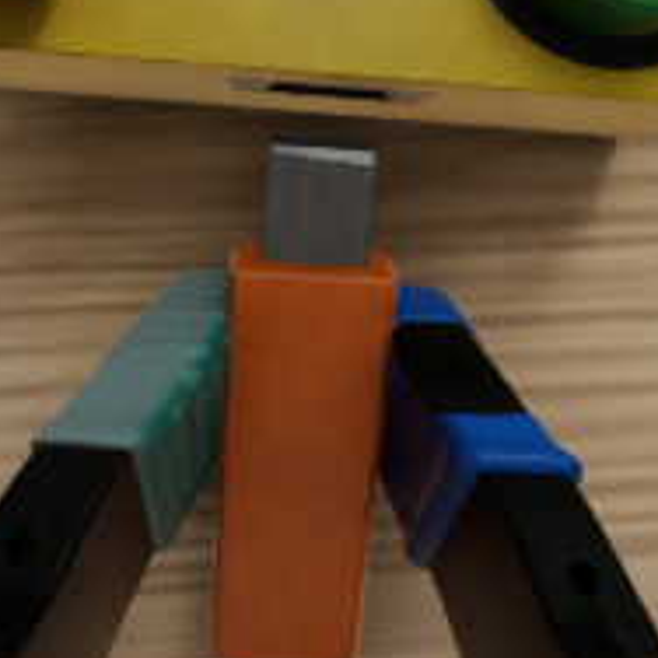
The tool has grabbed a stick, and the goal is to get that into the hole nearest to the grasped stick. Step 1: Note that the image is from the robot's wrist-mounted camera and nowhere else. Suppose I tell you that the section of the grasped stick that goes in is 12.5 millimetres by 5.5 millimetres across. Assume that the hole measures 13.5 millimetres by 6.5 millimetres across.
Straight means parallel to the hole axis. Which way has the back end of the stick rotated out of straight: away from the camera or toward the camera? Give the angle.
Away from the camera, 14°
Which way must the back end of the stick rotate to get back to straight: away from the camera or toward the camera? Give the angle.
Toward the camera, 14°
